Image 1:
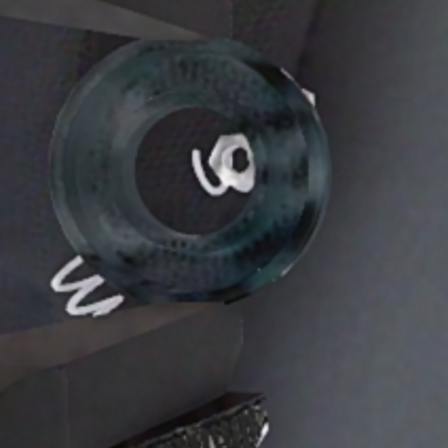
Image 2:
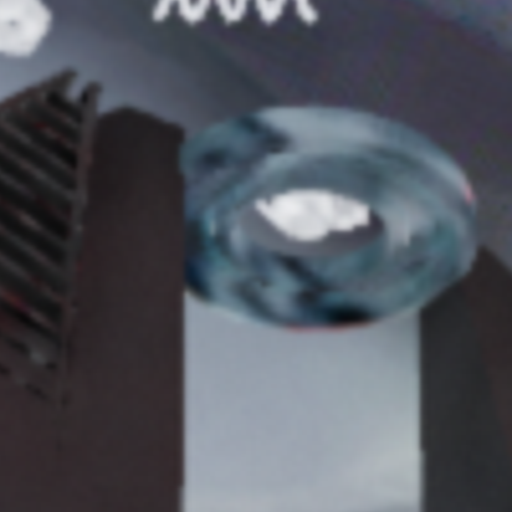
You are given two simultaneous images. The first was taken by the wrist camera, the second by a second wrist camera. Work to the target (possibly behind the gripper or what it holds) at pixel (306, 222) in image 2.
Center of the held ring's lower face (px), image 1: (199,171)
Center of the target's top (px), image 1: (235,158)
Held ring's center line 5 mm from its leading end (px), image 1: (188,171)
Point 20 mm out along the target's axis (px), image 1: (191,156)
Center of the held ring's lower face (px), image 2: (311,213)
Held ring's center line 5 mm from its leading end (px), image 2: (311,241)
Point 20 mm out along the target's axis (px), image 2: (303,337)
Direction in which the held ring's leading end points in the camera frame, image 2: [0.04, -0.72, 0.69]
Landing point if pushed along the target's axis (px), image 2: (312,198)
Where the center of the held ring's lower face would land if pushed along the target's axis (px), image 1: (204,171)

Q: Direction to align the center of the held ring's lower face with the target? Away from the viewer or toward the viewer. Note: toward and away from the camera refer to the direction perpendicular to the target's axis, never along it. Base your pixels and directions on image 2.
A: Away
